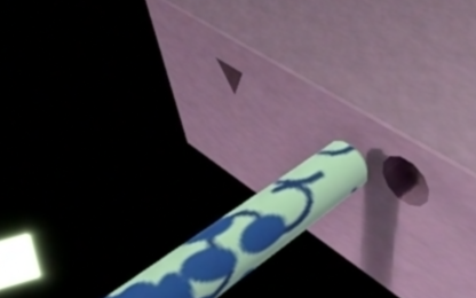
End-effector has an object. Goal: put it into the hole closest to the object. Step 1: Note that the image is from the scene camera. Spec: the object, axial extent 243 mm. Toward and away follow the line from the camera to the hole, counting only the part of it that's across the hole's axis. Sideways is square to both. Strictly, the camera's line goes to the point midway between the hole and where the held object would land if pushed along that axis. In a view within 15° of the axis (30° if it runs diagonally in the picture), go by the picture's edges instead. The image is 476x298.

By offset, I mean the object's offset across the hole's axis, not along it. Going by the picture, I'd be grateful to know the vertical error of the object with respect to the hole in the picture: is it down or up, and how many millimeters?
Up, 7.0 mm

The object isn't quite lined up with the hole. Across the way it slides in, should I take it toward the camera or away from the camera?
away

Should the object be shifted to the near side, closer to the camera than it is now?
No

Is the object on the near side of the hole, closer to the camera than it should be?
Yes
